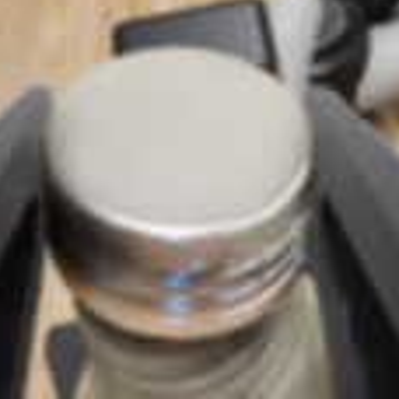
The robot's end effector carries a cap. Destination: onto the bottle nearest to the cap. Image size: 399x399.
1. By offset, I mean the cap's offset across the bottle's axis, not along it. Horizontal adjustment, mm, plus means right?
-3 mm

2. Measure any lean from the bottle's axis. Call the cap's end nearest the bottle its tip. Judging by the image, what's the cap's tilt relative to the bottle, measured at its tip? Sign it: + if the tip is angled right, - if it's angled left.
-14°

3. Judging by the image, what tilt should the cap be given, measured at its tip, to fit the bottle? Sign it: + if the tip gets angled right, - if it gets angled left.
14°

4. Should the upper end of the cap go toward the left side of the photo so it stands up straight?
Yes

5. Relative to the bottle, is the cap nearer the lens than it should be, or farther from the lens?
Nearer
